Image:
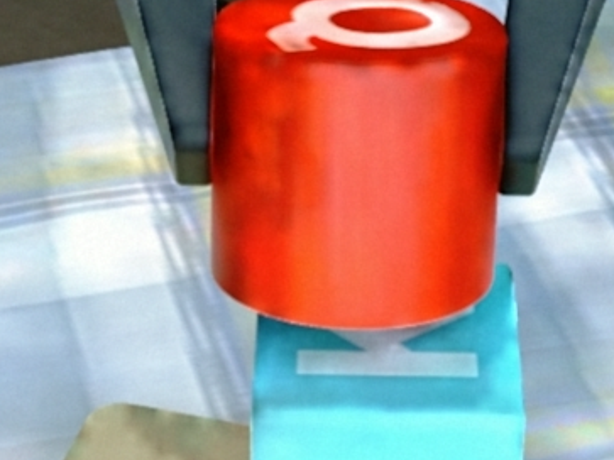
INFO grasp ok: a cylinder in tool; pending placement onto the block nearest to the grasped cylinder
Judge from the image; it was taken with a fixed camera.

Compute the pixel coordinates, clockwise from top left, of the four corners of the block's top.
(258, 255), (513, 259), (527, 420), (248, 416)
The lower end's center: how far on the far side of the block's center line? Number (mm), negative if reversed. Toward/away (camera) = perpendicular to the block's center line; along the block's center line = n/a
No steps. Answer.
-0.3
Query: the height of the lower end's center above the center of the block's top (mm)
8.0
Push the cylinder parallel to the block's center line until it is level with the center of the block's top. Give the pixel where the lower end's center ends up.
(350, 334)
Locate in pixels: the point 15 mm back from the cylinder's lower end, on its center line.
(355, 143)
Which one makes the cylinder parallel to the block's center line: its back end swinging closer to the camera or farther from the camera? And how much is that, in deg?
13° closer
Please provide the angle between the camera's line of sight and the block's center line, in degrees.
53
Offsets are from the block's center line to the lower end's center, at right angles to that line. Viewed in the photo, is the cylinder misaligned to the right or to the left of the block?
Left
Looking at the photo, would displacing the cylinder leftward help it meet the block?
No
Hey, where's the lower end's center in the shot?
(351, 275)
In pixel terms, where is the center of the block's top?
(386, 334)
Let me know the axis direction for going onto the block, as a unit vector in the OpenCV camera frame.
[0.01, 0.82, 0.57]
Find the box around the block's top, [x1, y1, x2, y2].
[248, 255, 527, 420]
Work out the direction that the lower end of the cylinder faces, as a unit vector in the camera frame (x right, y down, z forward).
[-0.02, 0.93, 0.38]
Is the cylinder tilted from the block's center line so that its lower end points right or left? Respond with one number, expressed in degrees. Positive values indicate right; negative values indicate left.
-1
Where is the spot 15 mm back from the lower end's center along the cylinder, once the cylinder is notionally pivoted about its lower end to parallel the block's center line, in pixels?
(353, 157)
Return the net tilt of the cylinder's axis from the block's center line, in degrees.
13
